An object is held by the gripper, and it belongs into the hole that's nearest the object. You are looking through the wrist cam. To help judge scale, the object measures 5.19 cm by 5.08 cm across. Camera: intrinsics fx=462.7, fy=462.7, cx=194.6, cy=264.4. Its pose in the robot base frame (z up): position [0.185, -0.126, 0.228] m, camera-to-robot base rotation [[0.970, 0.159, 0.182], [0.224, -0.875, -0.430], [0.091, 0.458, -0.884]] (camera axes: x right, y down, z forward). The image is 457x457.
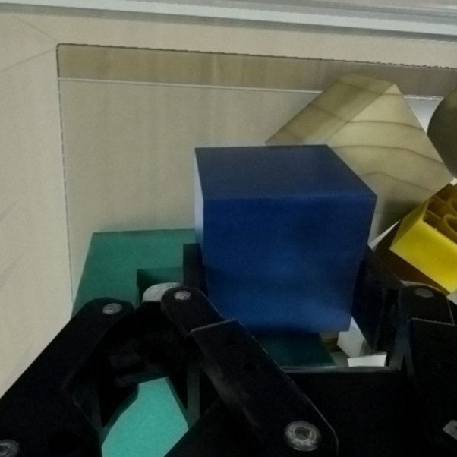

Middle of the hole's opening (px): (201, 295)
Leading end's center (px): (263, 293)
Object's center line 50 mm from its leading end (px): (273, 173)
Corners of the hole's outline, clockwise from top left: (137, 269), (253, 263), (282, 329), (134, 338)
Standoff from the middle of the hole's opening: 0.2 cm
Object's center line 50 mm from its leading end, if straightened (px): (272, 170)
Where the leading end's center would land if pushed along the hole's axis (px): (263, 298)

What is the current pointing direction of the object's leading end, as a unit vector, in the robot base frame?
[0.24, -0.97, -0.07]

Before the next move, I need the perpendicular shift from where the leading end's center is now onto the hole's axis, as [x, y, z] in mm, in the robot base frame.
[-23.7, -5.7, -4.4]

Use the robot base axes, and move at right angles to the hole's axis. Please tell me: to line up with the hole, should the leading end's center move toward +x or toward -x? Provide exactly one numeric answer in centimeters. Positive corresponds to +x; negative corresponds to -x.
-2.4

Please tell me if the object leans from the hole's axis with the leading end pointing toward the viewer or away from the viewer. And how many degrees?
Away, 4.1°

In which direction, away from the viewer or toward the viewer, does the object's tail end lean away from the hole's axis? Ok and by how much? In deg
Toward, 4.1°

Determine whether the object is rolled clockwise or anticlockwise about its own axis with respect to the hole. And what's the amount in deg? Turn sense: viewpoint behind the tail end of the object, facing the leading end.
Clockwise, 2.3°

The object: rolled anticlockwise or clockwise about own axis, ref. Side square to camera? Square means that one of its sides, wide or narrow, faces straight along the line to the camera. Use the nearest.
Anticlockwise
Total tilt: 4.1°
